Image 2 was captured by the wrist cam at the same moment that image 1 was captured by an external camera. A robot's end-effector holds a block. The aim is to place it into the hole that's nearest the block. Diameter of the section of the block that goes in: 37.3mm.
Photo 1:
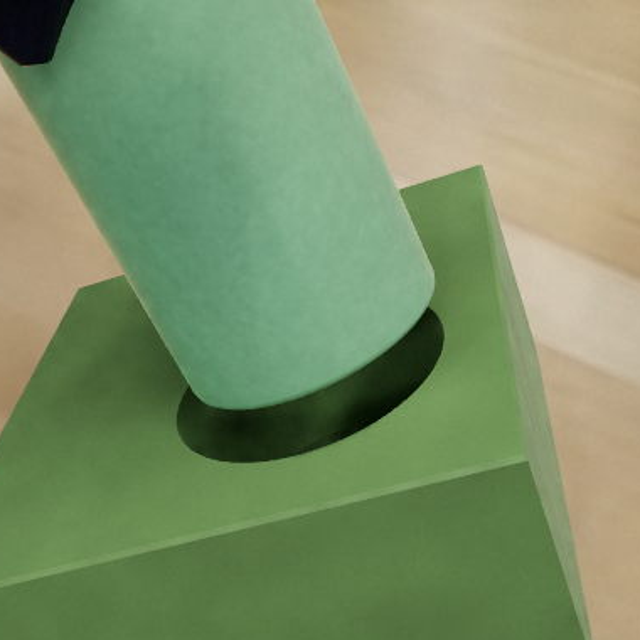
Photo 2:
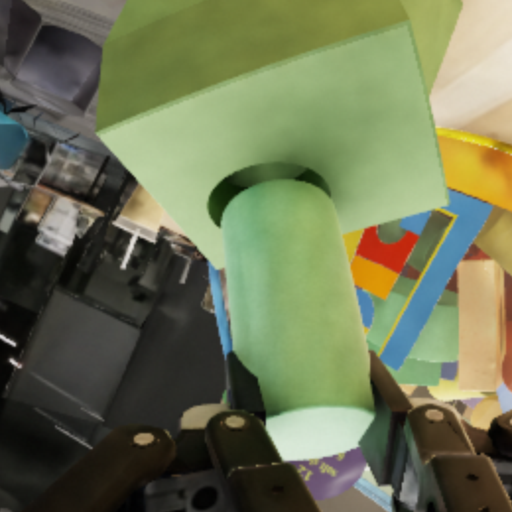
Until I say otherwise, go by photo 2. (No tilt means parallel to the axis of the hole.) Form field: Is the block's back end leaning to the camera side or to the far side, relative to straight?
The back end leans 5° to the camera side.
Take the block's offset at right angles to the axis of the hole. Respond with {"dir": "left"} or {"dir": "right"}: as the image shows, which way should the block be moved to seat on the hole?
{"dir": "left"}
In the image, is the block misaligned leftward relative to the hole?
No
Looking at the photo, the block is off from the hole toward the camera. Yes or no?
No
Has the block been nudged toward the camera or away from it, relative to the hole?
Away from it
